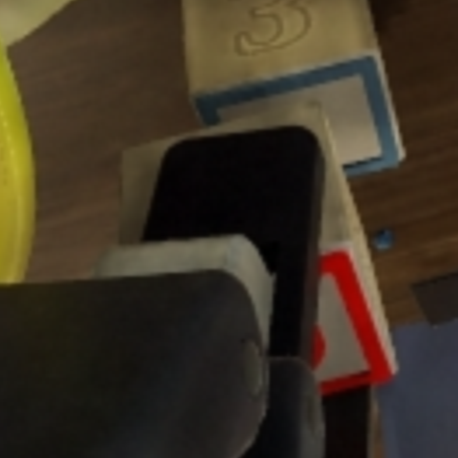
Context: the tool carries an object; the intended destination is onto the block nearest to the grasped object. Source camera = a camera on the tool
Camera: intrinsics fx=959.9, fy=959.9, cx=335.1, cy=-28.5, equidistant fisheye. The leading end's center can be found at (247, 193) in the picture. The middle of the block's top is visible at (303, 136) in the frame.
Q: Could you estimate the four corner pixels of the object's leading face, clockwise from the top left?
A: (119, 147), (318, 93), (364, 232), (187, 278)
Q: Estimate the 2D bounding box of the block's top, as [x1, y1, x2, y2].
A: [191, 58, 403, 202]
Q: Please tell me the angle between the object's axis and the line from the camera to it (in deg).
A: 43.2°
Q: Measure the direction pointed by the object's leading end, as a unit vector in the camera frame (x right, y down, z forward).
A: [-0.15, -0.50, 0.85]
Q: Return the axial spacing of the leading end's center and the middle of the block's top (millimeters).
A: 10.1 mm
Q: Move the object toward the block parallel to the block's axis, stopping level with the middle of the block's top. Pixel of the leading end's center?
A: (242, 142)
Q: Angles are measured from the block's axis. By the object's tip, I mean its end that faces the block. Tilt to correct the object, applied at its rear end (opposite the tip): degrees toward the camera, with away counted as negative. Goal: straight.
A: -12.0°
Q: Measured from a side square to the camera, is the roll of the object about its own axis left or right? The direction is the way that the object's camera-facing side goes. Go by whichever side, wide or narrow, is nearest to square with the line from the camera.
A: Left
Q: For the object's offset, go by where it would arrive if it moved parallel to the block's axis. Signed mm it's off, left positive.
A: 9.8 mm
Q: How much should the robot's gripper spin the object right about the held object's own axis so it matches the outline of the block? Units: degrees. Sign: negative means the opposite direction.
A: 0.5
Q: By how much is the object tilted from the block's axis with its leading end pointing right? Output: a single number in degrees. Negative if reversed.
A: -0.9
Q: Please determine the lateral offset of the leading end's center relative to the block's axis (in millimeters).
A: 9.8 mm
